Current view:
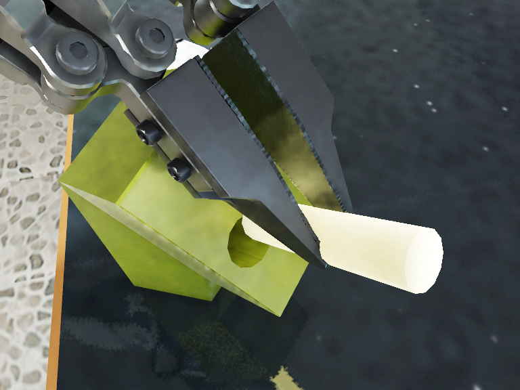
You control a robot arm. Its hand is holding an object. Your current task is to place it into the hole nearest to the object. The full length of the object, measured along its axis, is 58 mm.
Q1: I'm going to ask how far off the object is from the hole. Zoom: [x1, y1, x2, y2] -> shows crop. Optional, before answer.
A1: [170, 100, 430, 360]
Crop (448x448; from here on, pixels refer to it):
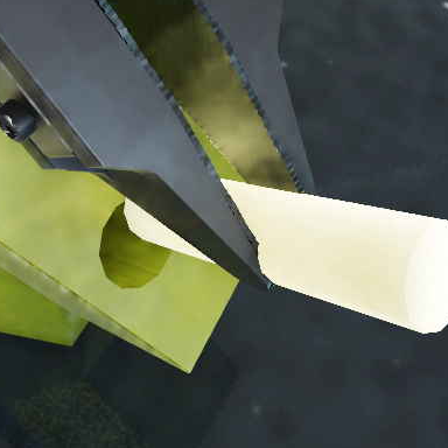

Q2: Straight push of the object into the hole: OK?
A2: Not yet. Tilt the object's rear end 5° further from the camera, pivoting on its leading end. Move the object 8 mm toward the bottom of the picture and 5 mm further from the camera. Then guide it straight in.
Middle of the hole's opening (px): (138, 241)
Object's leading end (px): (154, 203)
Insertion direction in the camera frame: [-0.66, -0.14, 0.74]
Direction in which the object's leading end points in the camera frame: [-0.59, -0.11, 0.80]
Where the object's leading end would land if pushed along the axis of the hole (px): (131, 197)
